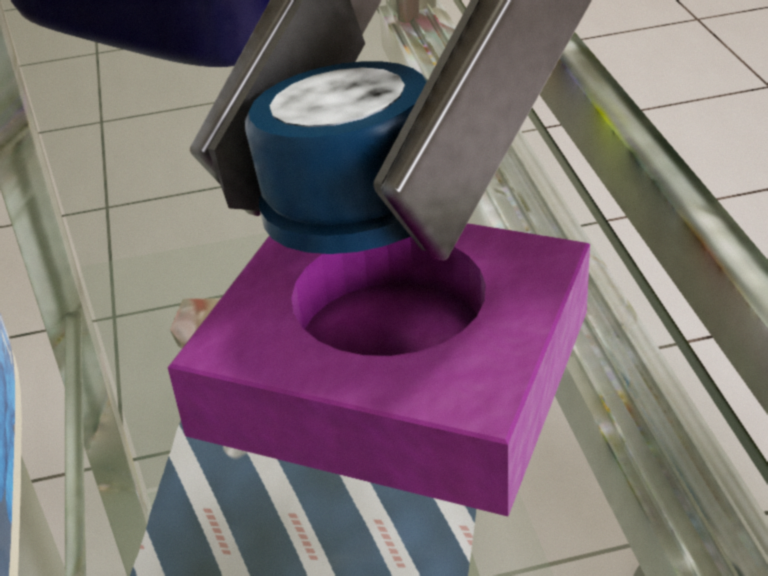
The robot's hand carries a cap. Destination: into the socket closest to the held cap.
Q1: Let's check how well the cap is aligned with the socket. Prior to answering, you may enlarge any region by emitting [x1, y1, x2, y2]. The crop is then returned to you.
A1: [130, 20, 590, 480]
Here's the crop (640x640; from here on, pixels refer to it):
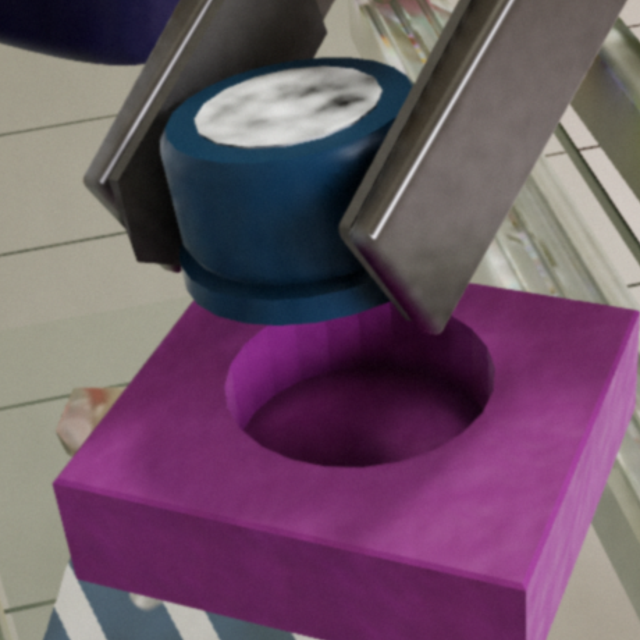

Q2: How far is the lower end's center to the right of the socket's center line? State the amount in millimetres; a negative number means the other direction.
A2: -4.8

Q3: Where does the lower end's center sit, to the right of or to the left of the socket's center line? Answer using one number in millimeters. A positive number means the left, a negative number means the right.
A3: +4.8

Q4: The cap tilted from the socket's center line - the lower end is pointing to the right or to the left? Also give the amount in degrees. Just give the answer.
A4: Right, 5 degrees

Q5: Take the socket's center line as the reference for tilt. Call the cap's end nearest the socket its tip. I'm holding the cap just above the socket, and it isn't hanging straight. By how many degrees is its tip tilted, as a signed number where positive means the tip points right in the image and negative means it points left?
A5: 5°

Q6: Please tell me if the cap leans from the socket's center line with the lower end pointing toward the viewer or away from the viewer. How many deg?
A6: Toward, 6 degrees

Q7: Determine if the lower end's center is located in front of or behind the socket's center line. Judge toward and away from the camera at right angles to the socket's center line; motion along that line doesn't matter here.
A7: Behind

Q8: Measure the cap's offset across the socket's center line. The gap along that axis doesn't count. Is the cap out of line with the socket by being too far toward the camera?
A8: No

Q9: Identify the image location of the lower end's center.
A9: (317, 254)

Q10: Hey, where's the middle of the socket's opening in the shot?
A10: (359, 377)

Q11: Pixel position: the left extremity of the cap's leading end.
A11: (184, 276)

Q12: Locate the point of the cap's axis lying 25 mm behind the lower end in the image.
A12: (287, 105)

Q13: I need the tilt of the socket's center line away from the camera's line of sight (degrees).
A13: 52 degrees

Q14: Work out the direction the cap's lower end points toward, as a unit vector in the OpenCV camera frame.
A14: [0.16, 0.83, 0.53]

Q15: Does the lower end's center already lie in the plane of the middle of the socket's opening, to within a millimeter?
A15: No

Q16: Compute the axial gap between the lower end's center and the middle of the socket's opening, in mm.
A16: 23.1 mm

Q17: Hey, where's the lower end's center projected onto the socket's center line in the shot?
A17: (349, 259)

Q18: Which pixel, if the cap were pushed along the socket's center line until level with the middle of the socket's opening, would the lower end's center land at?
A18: (329, 370)

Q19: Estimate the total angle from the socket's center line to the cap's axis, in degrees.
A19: 8 degrees
